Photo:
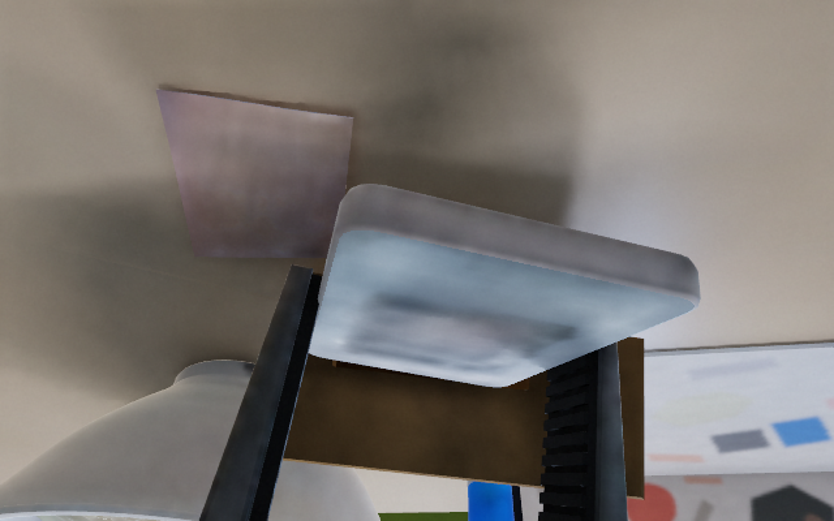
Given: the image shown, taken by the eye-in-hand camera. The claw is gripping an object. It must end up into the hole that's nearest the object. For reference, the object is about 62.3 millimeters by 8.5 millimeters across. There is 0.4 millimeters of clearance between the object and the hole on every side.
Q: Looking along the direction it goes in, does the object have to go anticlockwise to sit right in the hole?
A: Yes

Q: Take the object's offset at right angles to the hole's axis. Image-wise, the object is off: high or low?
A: High

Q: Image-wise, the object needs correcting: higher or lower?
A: Lower

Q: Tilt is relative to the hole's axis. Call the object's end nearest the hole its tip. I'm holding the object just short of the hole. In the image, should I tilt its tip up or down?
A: Up

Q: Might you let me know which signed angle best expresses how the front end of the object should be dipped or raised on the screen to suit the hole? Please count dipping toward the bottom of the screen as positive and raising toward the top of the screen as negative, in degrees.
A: -7°

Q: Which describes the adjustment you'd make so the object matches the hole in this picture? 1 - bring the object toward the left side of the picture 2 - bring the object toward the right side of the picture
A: 2

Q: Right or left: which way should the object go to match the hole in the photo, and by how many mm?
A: Right, 9 mm

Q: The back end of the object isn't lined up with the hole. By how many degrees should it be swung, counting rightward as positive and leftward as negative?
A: -7°
